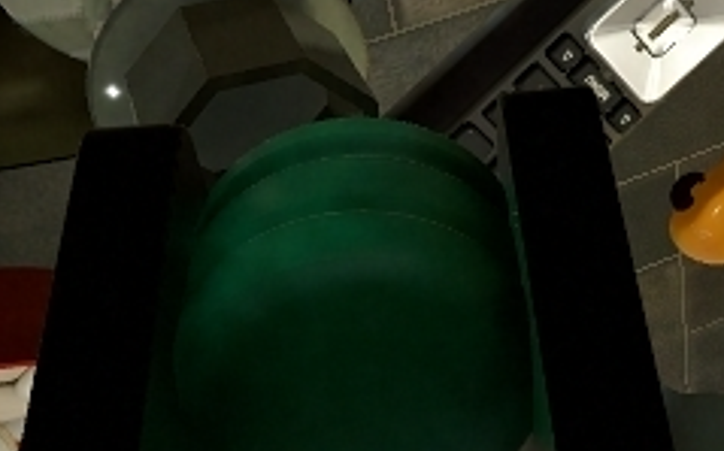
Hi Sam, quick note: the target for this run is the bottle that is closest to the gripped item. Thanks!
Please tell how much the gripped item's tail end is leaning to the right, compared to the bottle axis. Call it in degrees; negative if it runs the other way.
-15
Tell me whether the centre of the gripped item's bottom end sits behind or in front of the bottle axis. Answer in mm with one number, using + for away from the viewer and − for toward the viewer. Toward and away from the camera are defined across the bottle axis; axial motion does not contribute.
3.3
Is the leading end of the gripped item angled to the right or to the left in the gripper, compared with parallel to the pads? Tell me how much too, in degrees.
1° left
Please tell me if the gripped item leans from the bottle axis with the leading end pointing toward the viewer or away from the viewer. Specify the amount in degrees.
6° away
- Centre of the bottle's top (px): (272, 167)
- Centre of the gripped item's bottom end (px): (359, 252)
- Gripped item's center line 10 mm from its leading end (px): (361, 337)
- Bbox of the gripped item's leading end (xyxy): [192, 113, 520, 375]
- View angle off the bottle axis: 35°
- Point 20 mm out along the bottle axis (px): (338, 316)
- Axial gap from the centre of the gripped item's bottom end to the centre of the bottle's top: 10.9 mm
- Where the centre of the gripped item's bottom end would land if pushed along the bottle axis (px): (322, 179)
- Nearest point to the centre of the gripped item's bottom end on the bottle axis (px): (305, 242)
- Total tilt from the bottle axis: 16°
